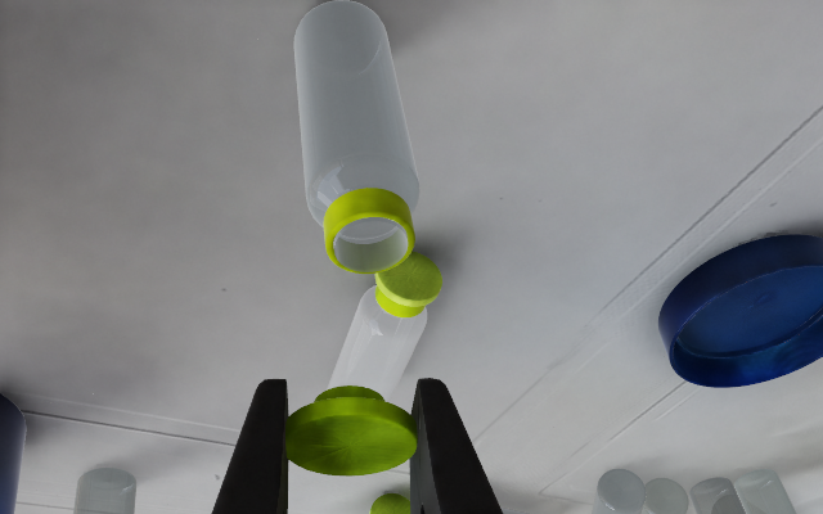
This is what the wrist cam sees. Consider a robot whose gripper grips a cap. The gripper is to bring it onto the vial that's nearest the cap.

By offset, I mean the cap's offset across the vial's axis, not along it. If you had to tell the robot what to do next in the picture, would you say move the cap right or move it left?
I'd say move it right.

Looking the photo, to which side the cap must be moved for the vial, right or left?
Right

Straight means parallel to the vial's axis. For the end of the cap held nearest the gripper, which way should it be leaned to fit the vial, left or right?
right

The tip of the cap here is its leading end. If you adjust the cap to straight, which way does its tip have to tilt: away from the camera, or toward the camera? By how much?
Away from the camera, 4 degrees

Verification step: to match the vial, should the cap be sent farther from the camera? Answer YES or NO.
YES

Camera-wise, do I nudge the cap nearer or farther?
farther

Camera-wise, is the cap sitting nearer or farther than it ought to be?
nearer
